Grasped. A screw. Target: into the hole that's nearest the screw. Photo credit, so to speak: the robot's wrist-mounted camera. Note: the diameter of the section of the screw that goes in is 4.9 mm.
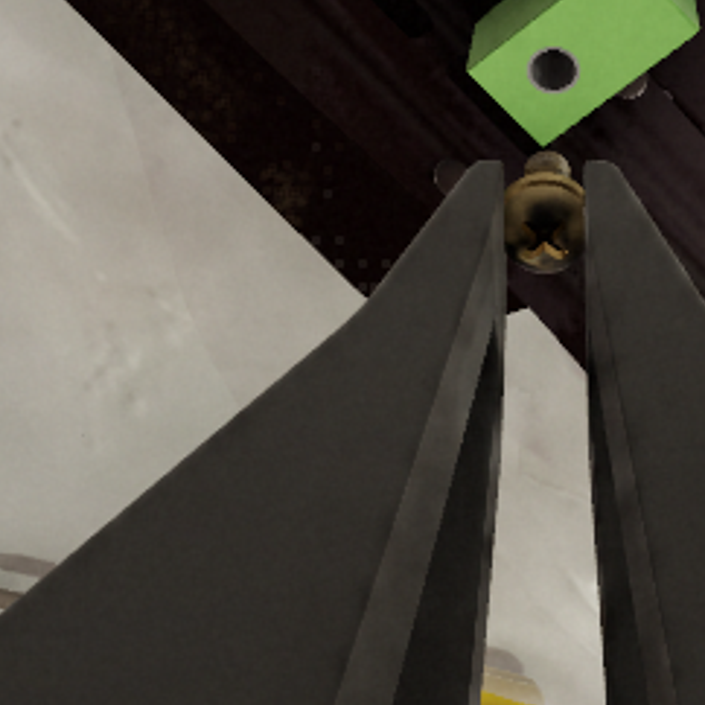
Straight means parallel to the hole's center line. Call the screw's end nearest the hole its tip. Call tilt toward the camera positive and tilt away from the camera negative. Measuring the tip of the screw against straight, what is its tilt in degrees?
-4°
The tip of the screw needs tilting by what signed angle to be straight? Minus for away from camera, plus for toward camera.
+4°
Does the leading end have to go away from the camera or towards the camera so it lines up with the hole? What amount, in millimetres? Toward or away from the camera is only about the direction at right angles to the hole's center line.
1.7 mm towards
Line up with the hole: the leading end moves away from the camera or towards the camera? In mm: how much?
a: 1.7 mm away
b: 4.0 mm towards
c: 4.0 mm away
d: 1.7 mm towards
d
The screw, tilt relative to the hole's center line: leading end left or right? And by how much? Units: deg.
1° left
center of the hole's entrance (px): (553,70)
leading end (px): (547,168)
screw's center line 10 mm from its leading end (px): (544,222)
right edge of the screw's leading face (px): (569,169)
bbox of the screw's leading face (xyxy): [524, 148, 569, 188]
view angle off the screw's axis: 31°
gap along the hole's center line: 17.5 mm
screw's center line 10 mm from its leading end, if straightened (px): (543,229)
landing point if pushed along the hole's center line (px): (552,82)
